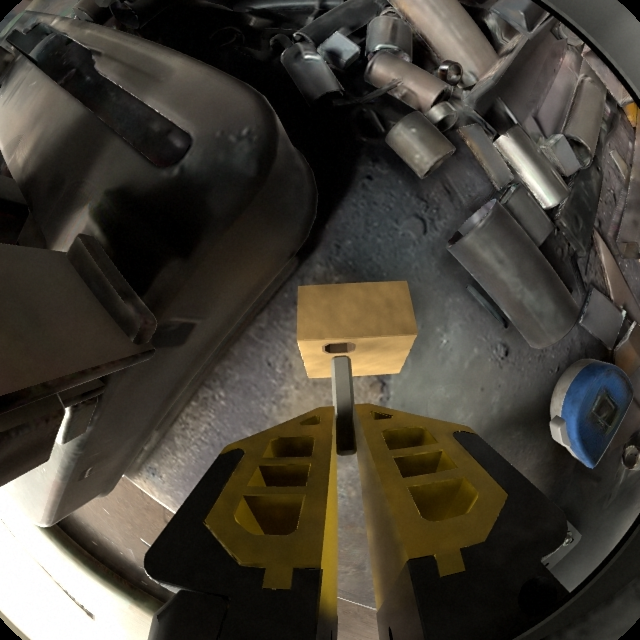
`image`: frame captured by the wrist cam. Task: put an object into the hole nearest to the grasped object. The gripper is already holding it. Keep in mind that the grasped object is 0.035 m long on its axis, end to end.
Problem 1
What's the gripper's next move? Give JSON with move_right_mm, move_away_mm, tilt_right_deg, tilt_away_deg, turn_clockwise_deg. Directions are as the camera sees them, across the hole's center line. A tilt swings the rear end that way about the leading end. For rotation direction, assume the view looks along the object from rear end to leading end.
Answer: {"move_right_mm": -0.4, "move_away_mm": 2.0, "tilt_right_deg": -1, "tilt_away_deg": 2, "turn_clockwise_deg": 0}
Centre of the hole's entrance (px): (338, 348)
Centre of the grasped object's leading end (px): (340, 357)
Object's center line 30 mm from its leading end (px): (345, 440)
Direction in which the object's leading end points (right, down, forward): [-0.03, -0.84, 0.54]
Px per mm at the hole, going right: 2.7
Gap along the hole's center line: 4.4 mm
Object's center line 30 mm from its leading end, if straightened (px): (344, 440)
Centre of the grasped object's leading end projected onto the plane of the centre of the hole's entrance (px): (339, 345)
